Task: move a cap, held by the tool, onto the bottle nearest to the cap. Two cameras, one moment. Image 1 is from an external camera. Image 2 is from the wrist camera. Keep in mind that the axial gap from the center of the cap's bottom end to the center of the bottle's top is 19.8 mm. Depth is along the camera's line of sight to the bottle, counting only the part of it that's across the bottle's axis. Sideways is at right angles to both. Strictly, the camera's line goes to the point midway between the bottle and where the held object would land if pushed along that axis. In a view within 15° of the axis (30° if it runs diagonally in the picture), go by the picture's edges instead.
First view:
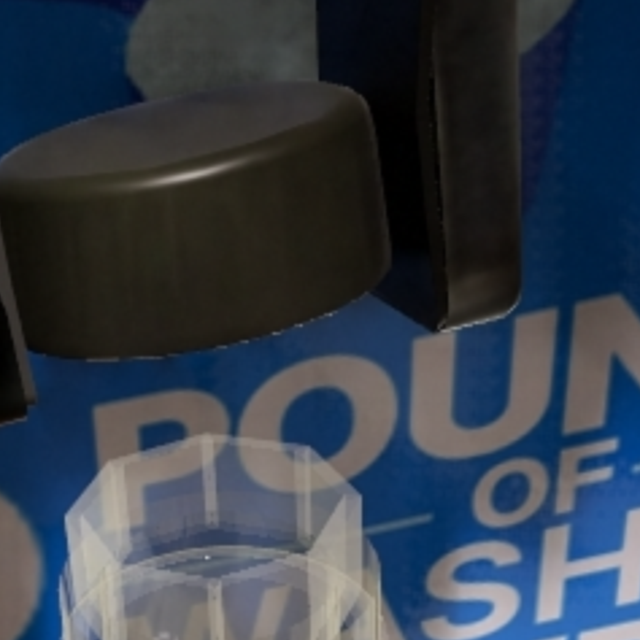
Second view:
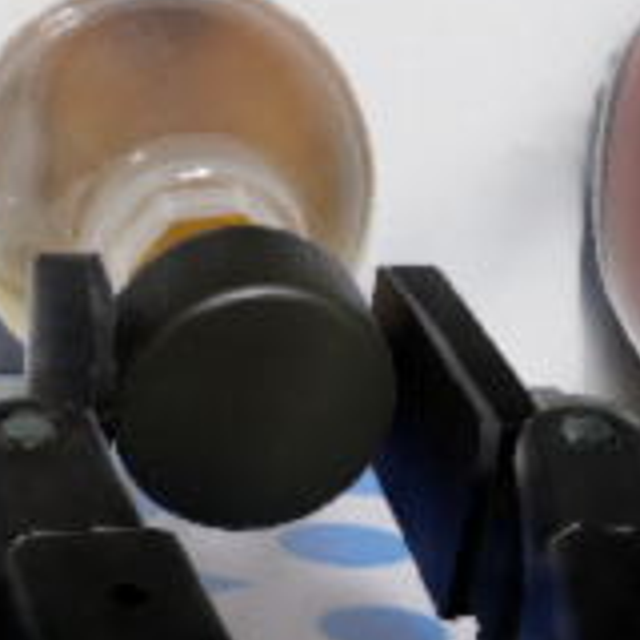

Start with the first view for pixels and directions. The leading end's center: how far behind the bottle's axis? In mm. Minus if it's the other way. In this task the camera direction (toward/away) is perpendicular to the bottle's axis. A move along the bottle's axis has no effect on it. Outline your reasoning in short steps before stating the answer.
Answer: The first view: leading end at [194, 294], bottle at [208, 504]
The second view: leading end at [236, 353], bottle at [214, 301]
Let g be the gap along the axis, d the offset away from the first view's camera, and s the offset to the right in the first view
s ≈ -0.3 mm
In the first view it looks 16.7 mm out along the axis: 0.84 g + 0.54 d = 16.7
In the second view it looks 0.0 mm across the axis (right is positive): -0.65 d - 0.76 s = 0.0
Solving: g = 19.7 mm, d = 0.4 mm
=> 0.4

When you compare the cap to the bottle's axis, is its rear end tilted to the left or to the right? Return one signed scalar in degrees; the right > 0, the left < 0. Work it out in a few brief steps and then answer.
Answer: Leading end at [194, 294]
10 mm back along its center line: [174, 170]
If it were straight, that would be at [187, 175]
The difference has a component of 12.4 px to the left
At about 13.41 px/mm, that's 12.4 / 13.41 = 0.9 mm
Its rear end leans asin(0.9 / 10) = 5° that way, so its leading end points to the right
=> -5

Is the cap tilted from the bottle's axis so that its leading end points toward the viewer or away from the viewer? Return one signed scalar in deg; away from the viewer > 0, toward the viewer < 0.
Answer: -10
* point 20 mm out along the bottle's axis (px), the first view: [197, 292]
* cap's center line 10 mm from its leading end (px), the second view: [251, 400]
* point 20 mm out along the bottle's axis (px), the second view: [235, 351]
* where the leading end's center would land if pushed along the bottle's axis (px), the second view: [216, 303]
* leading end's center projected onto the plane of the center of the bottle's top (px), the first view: [205, 503]
